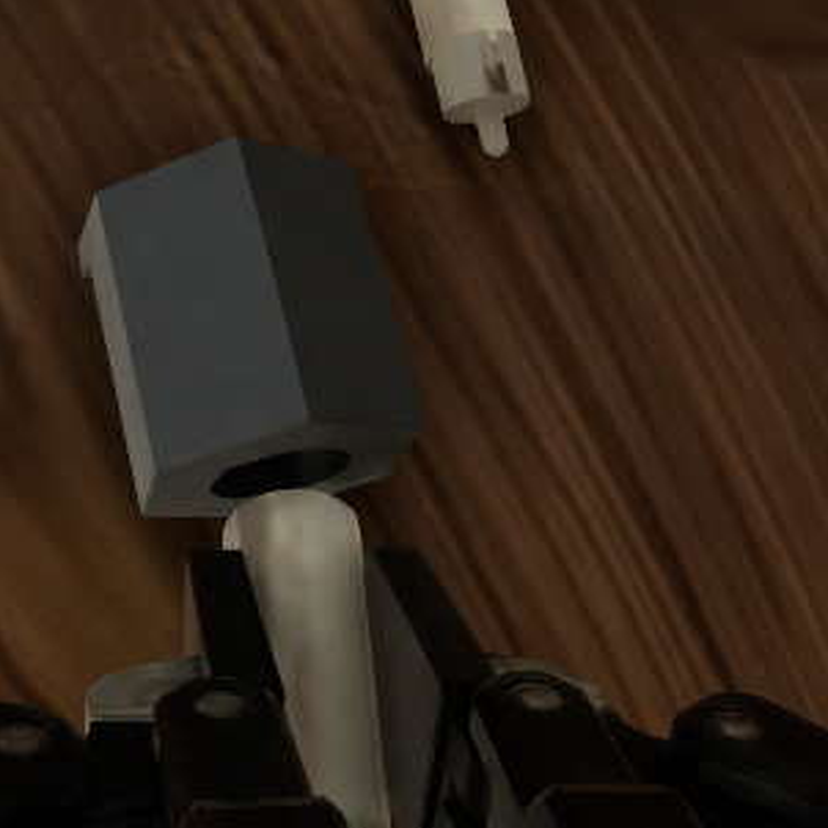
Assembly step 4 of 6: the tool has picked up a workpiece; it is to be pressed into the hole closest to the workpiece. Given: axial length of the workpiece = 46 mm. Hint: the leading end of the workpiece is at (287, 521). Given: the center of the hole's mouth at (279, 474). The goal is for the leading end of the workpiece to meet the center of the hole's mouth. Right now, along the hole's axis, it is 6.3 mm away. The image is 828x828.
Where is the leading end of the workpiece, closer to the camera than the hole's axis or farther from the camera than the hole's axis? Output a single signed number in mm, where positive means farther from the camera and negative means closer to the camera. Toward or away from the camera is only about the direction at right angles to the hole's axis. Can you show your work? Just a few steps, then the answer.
Leading end at (287, 521), hole at (279, 474)
Gap along the axis ≈ 6.3 mm
Pushed straight in, it lands at (277, 475)
Its miss has a component of 0.4 px farther from the camera
Scale that way ≈ 2.07 px/mm
Offset = 0.4 / 2.07 = 0.2 mm
Answer: 0.2
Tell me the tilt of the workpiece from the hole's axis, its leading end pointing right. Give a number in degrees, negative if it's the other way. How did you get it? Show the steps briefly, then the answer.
Leading end at (287, 521)
30 mm back along its center line: (307, 736)
If it were straight, that would be at (337, 749)
The difference has a component of 26.7 px left
At about 8.2 px/mm, that's 26.7 / 8.2 = 3.3 mm
Its tail end leans asin(3.3 / 30) = 6° that way, so its leading end points right
Answer: 6
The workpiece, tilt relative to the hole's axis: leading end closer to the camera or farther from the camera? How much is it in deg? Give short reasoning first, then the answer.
If it were straight, the workpiece would be seen about 76° from end-on
It's seen about 59° from end-on
Its tail end leans 76 - 59 = 17° closer to the camera, so its leading end points farther from the camera
Answer: 17 deg farther
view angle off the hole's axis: 74 deg
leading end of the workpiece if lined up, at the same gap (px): (290, 520)
